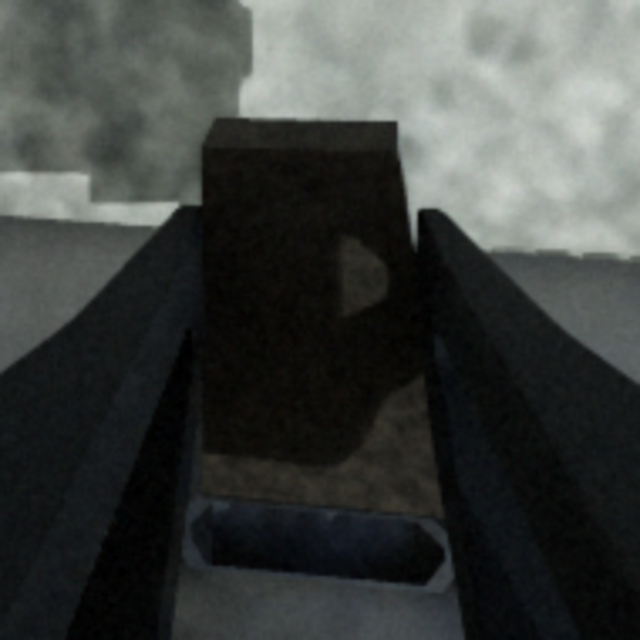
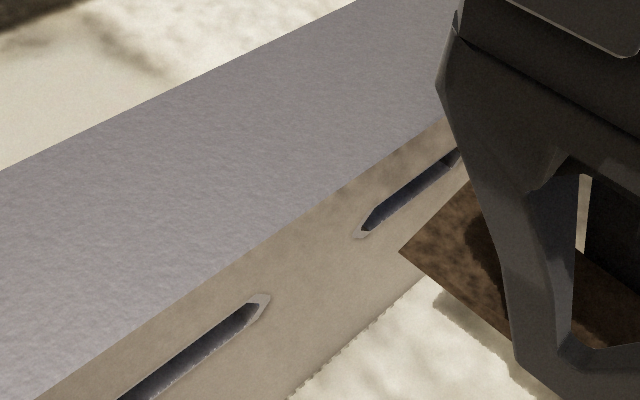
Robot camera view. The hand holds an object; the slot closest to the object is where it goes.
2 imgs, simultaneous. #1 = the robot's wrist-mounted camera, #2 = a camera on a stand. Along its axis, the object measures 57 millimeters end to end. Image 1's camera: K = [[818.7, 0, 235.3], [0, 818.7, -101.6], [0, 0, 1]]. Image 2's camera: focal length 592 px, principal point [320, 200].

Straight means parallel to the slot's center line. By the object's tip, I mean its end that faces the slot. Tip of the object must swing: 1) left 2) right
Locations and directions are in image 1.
1

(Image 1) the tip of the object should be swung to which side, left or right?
left

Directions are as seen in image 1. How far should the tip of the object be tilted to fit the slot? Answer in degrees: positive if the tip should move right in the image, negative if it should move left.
-6.4°

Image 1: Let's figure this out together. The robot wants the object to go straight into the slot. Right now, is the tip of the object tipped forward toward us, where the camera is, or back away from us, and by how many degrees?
Forward toward us, 8.8 degrees.

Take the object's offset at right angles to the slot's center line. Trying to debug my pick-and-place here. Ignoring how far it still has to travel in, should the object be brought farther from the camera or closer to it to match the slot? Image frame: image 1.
Closer

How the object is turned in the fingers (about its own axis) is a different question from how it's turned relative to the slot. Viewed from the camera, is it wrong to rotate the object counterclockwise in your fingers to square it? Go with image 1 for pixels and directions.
No

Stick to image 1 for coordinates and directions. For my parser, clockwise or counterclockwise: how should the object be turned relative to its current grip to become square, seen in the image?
counterclockwise

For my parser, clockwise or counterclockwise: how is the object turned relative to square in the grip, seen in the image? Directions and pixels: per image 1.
clockwise
